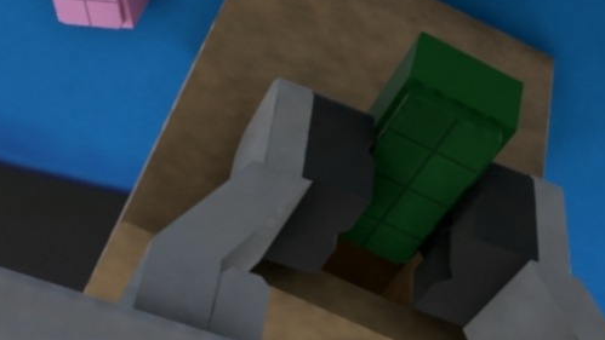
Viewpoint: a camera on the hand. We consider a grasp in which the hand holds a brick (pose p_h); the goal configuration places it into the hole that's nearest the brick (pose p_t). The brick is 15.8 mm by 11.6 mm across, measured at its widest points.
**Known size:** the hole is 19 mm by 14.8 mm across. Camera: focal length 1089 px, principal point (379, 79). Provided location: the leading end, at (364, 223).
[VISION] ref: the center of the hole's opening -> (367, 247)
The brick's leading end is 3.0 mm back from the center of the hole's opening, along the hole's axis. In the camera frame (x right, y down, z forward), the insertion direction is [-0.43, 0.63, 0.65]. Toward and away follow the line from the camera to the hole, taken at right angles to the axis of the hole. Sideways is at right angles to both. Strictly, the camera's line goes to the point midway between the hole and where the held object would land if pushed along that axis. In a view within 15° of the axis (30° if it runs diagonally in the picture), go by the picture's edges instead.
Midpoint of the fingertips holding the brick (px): (399, 152)
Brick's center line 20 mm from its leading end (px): (426, 140)
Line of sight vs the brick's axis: 44.7°
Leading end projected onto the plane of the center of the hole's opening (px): (356, 234)
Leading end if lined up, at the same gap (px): (375, 236)

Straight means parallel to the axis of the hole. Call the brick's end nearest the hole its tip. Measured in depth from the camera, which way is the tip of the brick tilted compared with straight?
Toward the camera

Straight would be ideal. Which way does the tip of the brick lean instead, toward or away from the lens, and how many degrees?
Toward the lens, 1.6°

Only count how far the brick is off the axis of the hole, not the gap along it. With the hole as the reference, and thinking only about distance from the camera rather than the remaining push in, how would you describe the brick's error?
Further from the camera than the target

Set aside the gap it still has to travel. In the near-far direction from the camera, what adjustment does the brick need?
Move it nearer the camera.

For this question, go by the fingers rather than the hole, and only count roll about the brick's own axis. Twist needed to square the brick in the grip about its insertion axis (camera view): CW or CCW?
CCW

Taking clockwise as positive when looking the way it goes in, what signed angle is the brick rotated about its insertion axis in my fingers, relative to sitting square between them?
8.2°

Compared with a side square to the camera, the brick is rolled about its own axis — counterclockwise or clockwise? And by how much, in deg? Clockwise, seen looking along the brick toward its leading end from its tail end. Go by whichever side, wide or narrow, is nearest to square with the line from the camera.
15.7° counterclockwise
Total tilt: 1.7°
